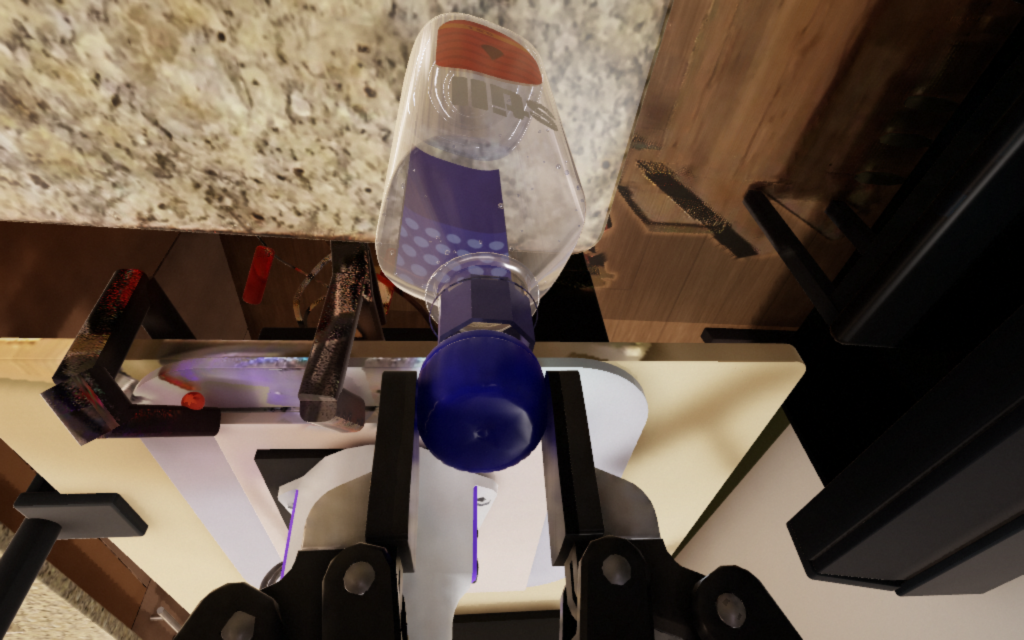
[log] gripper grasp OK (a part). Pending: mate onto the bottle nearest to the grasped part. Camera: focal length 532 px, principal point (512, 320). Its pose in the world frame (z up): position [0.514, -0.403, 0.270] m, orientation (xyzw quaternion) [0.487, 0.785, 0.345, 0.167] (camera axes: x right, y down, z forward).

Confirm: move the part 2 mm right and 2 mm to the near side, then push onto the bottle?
No. Tilt the part's back end 14° to the far side, pivoting on its leading end. Then make that move, and slide it straight on.
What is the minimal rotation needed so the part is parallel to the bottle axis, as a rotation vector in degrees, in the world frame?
[-6, 13, 0]
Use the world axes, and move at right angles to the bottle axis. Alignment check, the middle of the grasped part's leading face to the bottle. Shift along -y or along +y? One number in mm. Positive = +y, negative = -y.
0
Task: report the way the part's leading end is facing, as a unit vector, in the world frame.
[0.23, 0.10, -0.97]
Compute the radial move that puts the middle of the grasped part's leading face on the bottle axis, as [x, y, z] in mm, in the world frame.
[-2.6, 0.5, 0.0]
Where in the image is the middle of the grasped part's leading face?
(480, 378)
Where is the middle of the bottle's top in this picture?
(485, 352)
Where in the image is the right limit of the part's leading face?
(540, 374)
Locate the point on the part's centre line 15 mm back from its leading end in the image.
(482, 417)
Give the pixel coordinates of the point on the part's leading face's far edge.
(483, 424)
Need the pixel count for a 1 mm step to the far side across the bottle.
2.5
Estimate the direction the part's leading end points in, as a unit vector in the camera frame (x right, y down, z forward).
[-0.09, -0.51, 0.86]
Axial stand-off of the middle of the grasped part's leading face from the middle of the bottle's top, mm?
7 mm
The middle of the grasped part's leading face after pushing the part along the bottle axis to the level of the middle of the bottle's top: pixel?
(479, 357)
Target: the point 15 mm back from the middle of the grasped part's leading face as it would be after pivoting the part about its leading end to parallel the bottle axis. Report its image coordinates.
(482, 428)
